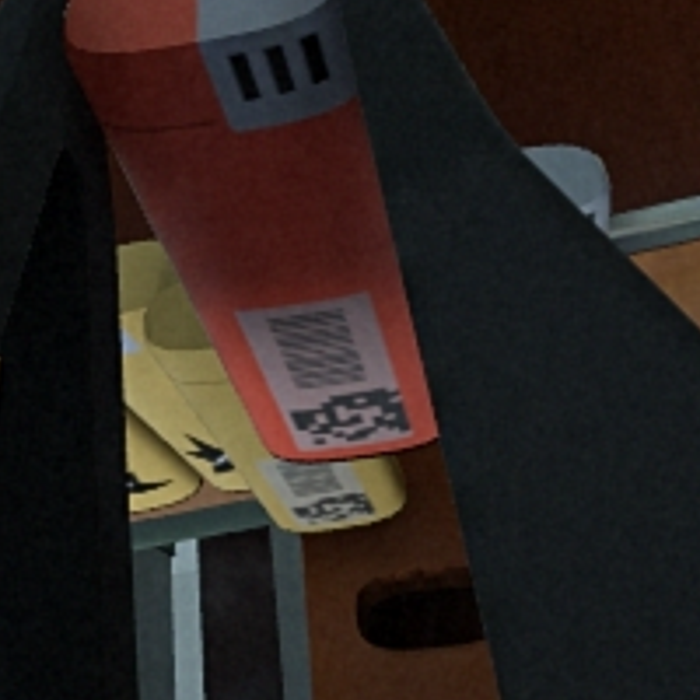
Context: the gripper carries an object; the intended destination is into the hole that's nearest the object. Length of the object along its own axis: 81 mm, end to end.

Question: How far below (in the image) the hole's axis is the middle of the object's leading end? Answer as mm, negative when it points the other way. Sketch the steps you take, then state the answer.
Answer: Leading end at (357, 416), hole at (430, 607)
Gap along the axis ≈ 82.9 mm
Pushed straight in, it lands at (422, 585)
Its miss has a component of 22.2 px toward the top of the picture
Scale that way ≈ 6.48 px/mm
Offset = 22.2 / 6.48 = 3.4 mm
Final answer: -3.4
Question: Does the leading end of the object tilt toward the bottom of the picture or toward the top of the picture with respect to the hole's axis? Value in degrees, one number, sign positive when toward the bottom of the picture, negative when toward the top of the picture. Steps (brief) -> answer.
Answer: Leading end at (357, 416)
50 mm back along its center line: (274, 196)
If it were straight, that would be at (287, 234)
The difference has a component of 40.1 px toward the top of the picture
At about 9.28 px/mm, that's 40.1 / 9.28 = 4.3 mm
Its tail end leans asin(4.3 / 50) = 5° that way, so its leading end points toward the bottom of the picture
Final answer: 5
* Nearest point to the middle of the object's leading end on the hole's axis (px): (367, 444)
